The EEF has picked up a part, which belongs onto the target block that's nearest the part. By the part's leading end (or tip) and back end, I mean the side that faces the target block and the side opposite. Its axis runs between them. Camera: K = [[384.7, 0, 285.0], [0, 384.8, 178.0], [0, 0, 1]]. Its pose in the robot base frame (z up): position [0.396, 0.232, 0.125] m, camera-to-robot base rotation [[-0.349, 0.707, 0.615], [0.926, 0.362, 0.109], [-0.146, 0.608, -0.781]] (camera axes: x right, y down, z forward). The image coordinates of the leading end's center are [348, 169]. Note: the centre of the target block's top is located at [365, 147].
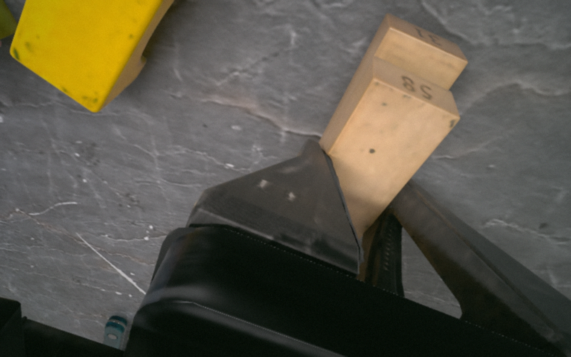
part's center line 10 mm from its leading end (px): [347, 189]
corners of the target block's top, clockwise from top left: [389, 24], [471, 61], [348, 231], [289, 208]
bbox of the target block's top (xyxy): [289, 24, 471, 231]
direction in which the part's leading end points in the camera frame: [0.16, -0.63, 0.76]
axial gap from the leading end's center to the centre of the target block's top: 6.3 mm
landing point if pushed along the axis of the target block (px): [348, 158]
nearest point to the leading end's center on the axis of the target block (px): [365, 158]
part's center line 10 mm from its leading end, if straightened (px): [347, 188]

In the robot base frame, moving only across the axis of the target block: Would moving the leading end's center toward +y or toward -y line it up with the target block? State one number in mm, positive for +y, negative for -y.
2.9

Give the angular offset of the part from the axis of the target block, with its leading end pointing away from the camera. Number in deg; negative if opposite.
-2

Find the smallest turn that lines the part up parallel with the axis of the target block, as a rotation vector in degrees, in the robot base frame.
[0, -2, 0]

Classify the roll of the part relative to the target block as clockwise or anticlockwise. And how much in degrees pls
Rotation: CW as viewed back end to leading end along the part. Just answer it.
1° clockwise

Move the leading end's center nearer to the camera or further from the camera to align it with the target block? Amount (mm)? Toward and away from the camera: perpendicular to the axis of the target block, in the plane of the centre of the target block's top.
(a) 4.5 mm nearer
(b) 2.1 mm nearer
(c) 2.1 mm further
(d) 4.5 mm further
a

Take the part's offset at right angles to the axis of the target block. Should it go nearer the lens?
Yes

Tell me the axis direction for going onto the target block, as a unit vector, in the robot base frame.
[0.00, 0.00, -1.00]
